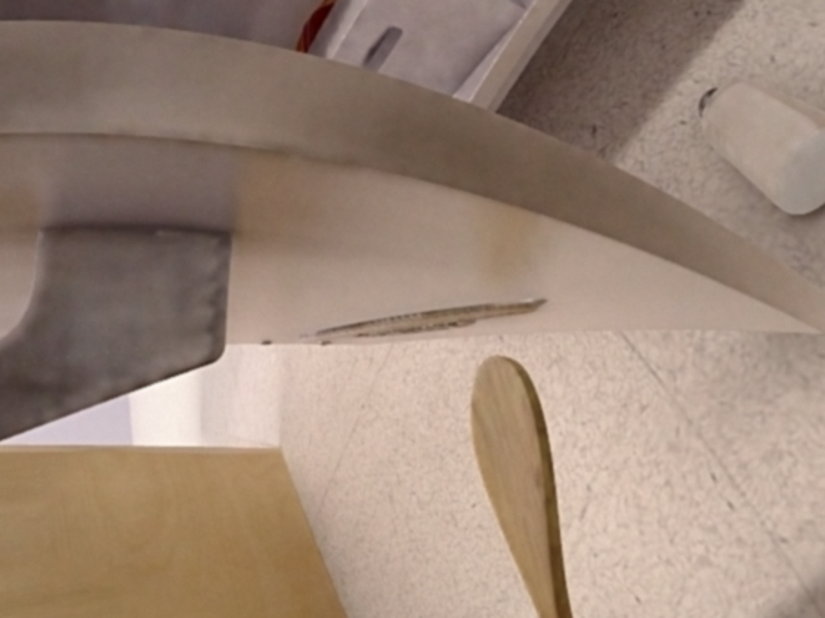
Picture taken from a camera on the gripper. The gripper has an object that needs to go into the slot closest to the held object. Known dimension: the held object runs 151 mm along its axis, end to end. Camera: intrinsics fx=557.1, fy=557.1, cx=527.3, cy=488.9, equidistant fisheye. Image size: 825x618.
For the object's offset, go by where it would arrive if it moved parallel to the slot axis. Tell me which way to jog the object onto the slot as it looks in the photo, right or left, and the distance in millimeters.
Left, 4.9 millimeters

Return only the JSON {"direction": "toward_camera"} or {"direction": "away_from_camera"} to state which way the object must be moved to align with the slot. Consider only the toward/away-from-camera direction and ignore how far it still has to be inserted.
{"direction": "toward_camera"}

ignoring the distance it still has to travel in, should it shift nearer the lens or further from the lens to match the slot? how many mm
nearer the lens, 16.1 mm

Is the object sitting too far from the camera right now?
Yes

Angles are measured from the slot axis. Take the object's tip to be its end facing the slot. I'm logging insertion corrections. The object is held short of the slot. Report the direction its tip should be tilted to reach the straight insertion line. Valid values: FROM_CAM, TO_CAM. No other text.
TO_CAM
